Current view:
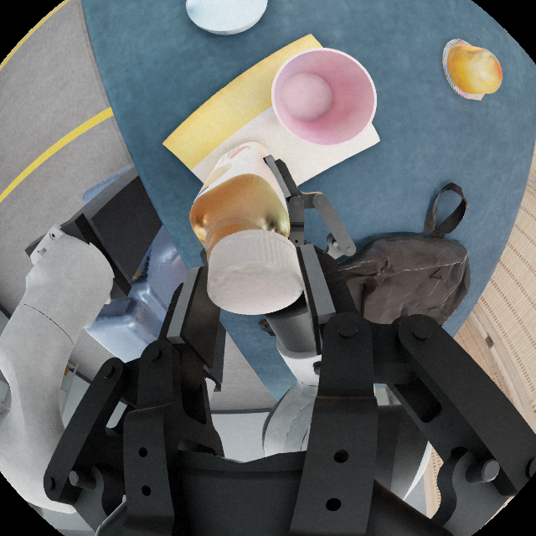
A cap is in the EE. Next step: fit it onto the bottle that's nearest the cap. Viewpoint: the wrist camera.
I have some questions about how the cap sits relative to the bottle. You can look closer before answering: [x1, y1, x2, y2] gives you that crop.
[170, 150, 380, 360]
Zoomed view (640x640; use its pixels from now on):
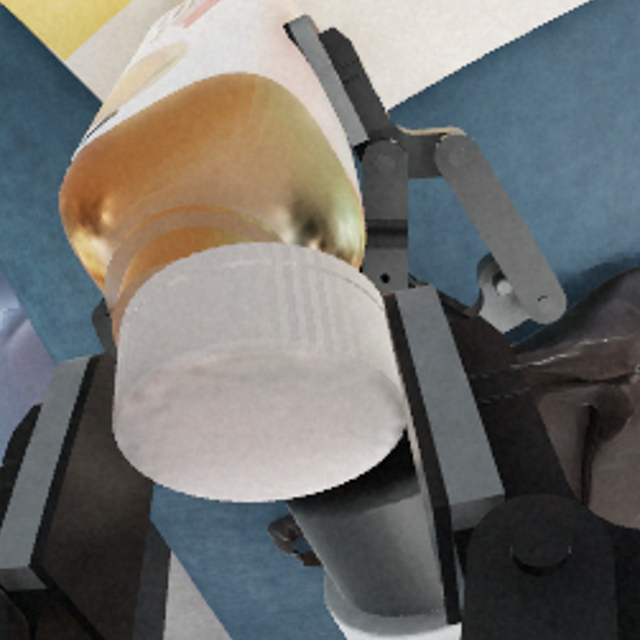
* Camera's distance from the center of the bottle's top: 12.6 cm
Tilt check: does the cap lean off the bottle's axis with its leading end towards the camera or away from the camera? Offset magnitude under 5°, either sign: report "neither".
Towards
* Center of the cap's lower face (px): (255, 339)
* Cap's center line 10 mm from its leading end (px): (258, 396)
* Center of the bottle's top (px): (199, 334)
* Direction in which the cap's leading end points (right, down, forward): [-0.09, -0.80, 0.60]
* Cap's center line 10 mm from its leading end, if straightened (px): (254, 387)
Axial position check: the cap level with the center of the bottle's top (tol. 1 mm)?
No
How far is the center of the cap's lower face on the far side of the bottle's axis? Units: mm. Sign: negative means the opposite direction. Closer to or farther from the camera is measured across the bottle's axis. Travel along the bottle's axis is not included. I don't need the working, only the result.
-15
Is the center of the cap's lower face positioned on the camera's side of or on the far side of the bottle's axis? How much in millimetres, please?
15 mm to the camera's side
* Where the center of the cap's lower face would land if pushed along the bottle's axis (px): (256, 266)
